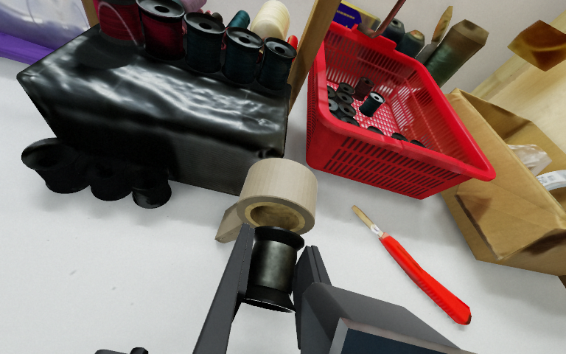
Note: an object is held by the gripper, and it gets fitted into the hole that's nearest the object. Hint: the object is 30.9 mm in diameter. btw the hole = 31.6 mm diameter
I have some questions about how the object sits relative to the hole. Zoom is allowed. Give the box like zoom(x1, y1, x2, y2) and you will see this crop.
zoom(180, 170, 360, 350)
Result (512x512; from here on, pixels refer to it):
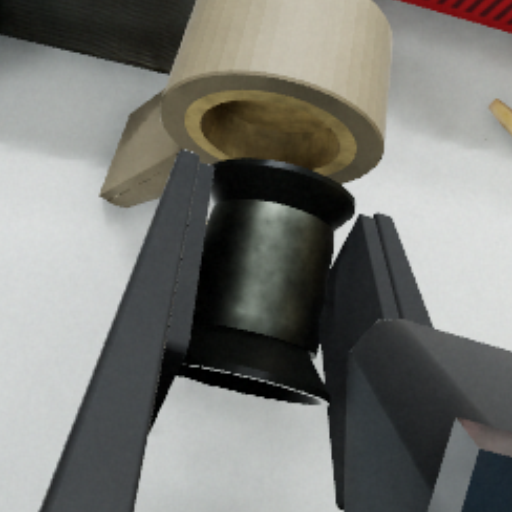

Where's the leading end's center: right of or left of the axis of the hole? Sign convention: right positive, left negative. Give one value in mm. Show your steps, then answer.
Leading end at (279, 192), hole at (269, 138)
Gap along the axis ≈ 14.1 mm
Pushed straight in, it lands at (291, 131)
Its miss has a component of 19.7 px right
Scale that way ≈ 4.56 px/mm
Offset = 19.7 / 4.56 = 4.3 mm
So: 4.3

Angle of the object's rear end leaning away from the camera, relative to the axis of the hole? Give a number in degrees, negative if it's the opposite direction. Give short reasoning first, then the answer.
If it were straight, the object would be seen about 67° from end-on
It's seen about 70° from end-on
Its rear end leans 70 - 67 = 3° farther from the camera, so its leading end points closer to the camera
So: 3

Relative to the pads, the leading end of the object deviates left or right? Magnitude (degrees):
0 degrees

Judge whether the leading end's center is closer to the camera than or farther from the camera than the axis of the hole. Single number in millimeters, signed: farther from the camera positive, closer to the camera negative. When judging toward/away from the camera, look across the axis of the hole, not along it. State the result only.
-5.4

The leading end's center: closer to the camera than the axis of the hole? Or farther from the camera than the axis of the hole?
Closer

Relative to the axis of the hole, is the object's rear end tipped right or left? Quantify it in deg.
1 degree left

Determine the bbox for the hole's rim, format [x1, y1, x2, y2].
[200, 99, 340, 171]

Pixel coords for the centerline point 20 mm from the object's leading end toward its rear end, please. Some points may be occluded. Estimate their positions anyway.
(257, 297)

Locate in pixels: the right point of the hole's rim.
(339, 152)

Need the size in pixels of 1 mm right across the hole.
4.5

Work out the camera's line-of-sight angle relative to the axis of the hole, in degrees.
63

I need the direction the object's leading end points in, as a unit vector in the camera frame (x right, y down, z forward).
[0.19, -0.79, 0.59]

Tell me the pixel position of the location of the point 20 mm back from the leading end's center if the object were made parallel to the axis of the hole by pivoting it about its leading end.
(259, 296)

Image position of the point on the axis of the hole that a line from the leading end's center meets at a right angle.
(256, 198)

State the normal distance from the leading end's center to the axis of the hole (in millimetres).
6.9
